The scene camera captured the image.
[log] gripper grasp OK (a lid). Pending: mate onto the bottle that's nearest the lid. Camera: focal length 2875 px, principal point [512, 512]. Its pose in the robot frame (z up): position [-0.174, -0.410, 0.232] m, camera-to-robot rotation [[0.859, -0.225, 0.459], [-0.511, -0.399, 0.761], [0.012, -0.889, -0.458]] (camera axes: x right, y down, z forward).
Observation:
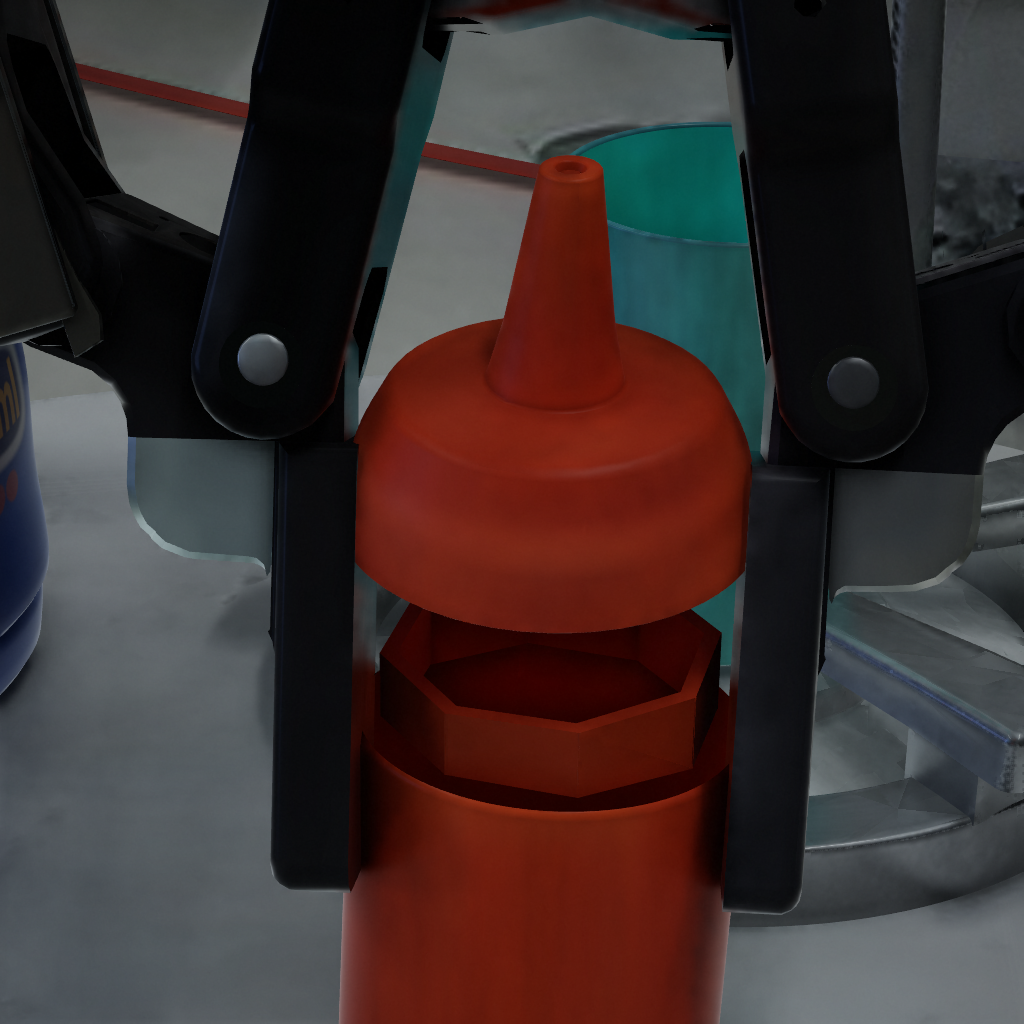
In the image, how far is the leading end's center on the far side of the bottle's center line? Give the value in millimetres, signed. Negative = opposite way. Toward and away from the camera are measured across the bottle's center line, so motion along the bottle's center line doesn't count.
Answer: -0.1
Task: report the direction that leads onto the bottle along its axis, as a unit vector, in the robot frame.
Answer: [0.00, 0.00, -1.00]
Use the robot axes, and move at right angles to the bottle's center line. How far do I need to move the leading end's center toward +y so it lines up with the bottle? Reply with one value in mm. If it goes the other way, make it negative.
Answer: -0.2
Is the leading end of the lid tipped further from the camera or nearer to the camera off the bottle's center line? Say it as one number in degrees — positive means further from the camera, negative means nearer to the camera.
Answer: +4.0
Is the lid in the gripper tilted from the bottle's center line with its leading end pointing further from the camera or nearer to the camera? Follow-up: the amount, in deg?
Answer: 4.0 deg further
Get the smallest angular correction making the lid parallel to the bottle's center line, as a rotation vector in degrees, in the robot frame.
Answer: [-3, 2, 0]
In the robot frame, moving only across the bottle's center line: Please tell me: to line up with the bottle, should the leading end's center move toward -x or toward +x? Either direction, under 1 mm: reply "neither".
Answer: neither
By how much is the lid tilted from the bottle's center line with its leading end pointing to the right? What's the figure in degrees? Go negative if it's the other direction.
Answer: +0.2
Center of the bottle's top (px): [553, 642]
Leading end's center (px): [549, 523]
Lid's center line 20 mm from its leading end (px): [552, 311]
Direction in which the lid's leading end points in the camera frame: [-0.01, 0.85, 0.52]
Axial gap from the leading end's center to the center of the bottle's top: 11.6 mm
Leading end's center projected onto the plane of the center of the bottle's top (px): [546, 643]
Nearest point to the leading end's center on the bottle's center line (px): [555, 523]
